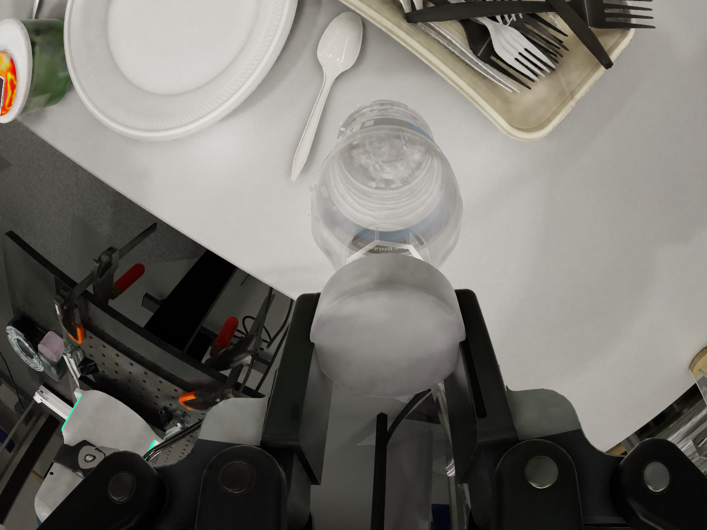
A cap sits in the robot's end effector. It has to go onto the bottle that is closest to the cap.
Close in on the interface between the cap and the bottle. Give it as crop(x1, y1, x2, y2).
crop(250, 170, 480, 400)
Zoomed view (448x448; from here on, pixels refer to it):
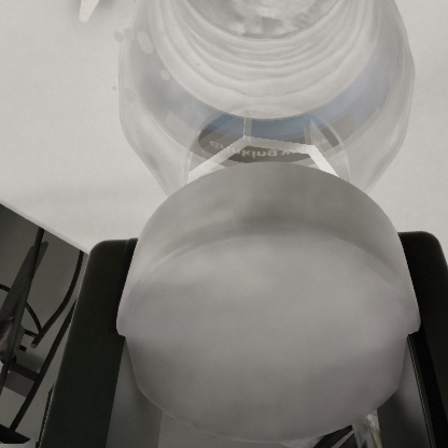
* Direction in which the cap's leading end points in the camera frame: [0.08, -0.51, 0.86]
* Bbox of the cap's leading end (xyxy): [134, 156, 403, 370]
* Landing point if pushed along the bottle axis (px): (268, 179)
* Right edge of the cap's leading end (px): (402, 275)
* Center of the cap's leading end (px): (268, 276)
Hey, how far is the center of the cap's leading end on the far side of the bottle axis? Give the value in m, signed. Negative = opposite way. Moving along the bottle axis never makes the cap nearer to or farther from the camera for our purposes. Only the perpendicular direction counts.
-0.005
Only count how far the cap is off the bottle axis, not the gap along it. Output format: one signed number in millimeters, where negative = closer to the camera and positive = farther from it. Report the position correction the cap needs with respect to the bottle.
5
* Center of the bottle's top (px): (267, 212)
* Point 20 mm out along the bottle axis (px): (267, 307)
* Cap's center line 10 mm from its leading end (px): (268, 339)
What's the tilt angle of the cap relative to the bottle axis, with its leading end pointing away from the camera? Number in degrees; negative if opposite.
0
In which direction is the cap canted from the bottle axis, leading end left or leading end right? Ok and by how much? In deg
0°
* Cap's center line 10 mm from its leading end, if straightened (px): (268, 339)
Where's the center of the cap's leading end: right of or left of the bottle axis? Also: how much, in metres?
0.000 m
